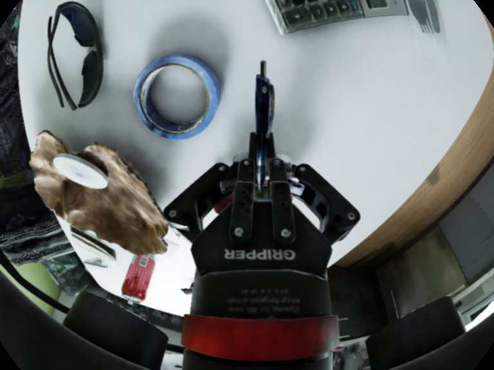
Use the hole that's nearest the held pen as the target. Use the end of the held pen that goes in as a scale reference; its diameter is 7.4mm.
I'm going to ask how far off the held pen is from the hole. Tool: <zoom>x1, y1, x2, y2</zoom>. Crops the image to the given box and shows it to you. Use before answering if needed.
<zoom>220, 130, 320, 230</zoom>
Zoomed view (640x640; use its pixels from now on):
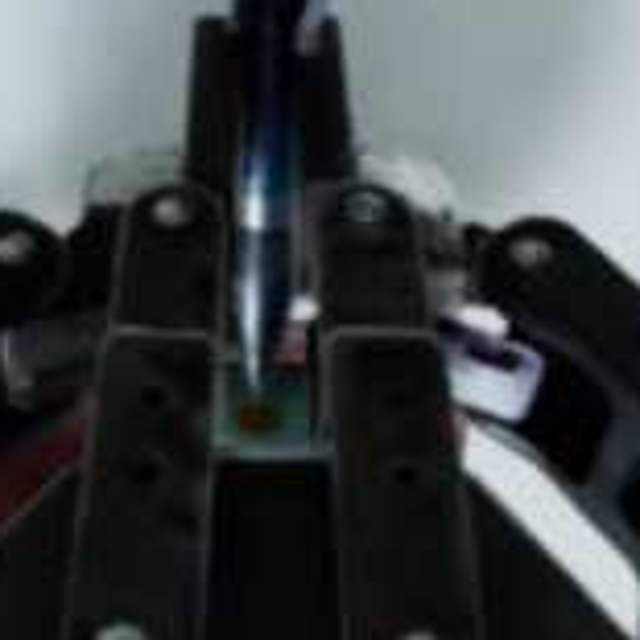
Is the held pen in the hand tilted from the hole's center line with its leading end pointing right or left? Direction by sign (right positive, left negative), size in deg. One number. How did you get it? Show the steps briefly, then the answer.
Leading end at x=257, y=399
50 mm back along its center line: x=265, y=180
If it were straight, that would be at x=269, y=155
The difference has a component of 2.7 px left
At about 6.71 px/mm, that's 2.7 / 6.71 = 0.4 mm
Its back end leans asin(0.4 / 50) = 0° that way
Answer: 0
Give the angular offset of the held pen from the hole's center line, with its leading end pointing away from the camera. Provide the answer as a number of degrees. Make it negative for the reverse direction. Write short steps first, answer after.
Leading end at x=257, y=399
50 mm back along its center line: x=265, y=180
If it were straight, that would be at x=269, y=155
The difference has a component of 23.2 px toward the camera
At about 3.5 px/mm, that's 23.2 / 3.5 = 6.6 mm
Its back end leans asin(6.6 / 50) = 8° that way, so its leading end points away from the camera
Answer: +8
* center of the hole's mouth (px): x=258, y=418
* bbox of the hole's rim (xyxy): [232, 400, 285, 437]
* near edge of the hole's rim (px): x=257, y=437
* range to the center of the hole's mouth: 23.0 cm
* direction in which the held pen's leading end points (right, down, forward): [0.02, 0.67, 0.74]
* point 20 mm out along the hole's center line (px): x=263, y=331
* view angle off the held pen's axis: 40°
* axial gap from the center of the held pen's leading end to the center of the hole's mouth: 4.7 mm
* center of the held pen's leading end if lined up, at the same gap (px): x=259, y=399
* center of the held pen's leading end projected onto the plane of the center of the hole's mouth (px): x=256, y=419
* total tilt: 8°
